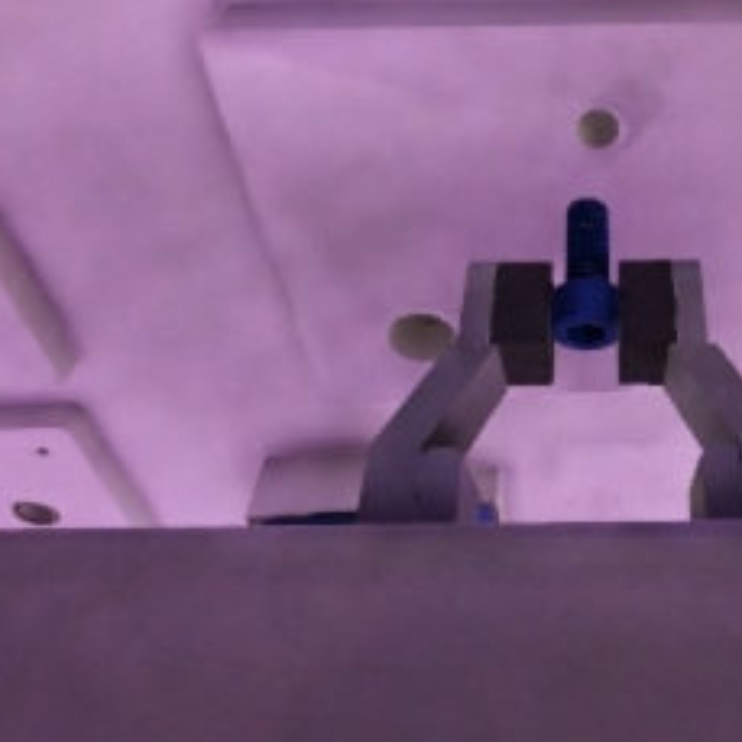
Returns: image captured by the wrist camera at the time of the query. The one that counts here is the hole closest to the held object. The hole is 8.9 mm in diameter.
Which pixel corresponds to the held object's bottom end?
(587, 209)
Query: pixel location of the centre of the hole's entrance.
(598, 129)
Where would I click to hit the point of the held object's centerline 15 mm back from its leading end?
(586, 273)
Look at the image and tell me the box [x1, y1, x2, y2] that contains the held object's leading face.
[566, 195, 608, 222]
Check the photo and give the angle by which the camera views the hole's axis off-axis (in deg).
30
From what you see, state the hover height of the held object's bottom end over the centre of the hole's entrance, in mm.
17.8
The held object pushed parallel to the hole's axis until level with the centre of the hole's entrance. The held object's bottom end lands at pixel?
(583, 160)
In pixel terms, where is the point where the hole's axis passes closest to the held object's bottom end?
(603, 176)
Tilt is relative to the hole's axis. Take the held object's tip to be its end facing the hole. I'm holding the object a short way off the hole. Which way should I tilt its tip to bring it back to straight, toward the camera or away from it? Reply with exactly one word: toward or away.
away
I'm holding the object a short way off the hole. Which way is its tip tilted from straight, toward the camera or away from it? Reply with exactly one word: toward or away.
toward
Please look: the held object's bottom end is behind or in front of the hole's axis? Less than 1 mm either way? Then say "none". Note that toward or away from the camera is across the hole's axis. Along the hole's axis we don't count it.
behind
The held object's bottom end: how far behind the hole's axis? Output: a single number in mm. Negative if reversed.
7.4
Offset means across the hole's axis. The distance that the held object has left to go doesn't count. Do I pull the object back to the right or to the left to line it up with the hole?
right
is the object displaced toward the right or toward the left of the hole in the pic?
toward the left
